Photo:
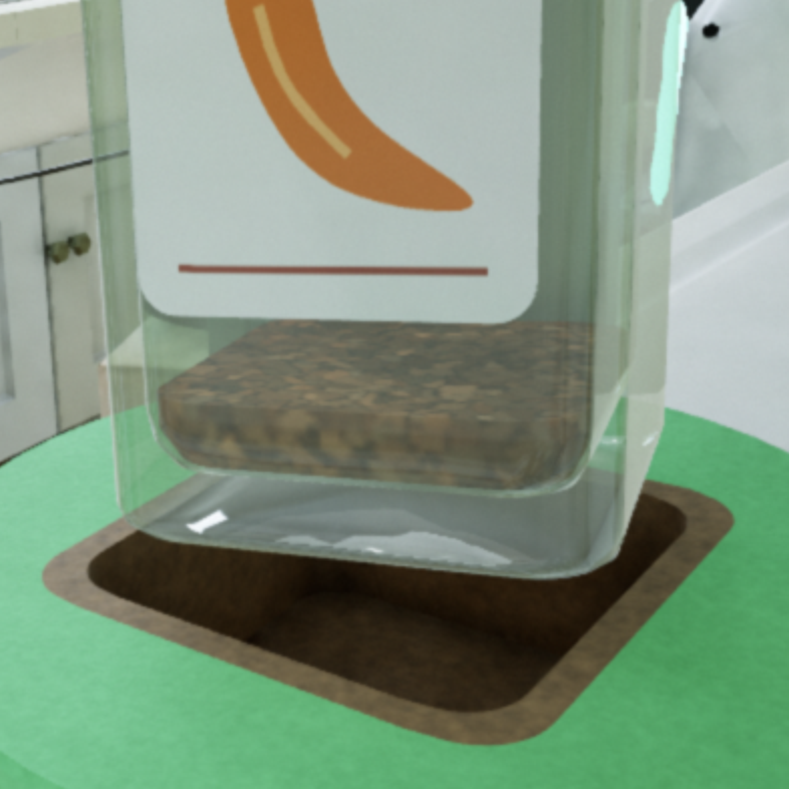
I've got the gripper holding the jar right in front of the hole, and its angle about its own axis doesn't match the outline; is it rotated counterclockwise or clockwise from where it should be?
It's rotated 15° counterclockwise from where it should be.
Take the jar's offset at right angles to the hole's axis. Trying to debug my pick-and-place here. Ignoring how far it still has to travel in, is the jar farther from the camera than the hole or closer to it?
Farther
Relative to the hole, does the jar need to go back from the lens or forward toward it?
Forward toward the lens, 1.5 mm.
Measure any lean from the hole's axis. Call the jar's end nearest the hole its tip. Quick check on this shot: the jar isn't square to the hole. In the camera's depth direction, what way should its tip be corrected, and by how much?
Away from the camera, 7°
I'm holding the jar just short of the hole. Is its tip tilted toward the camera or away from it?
Toward the camera.
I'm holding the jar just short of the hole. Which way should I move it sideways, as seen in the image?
Left.
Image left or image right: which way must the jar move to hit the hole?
Image left
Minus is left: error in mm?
1.4 mm
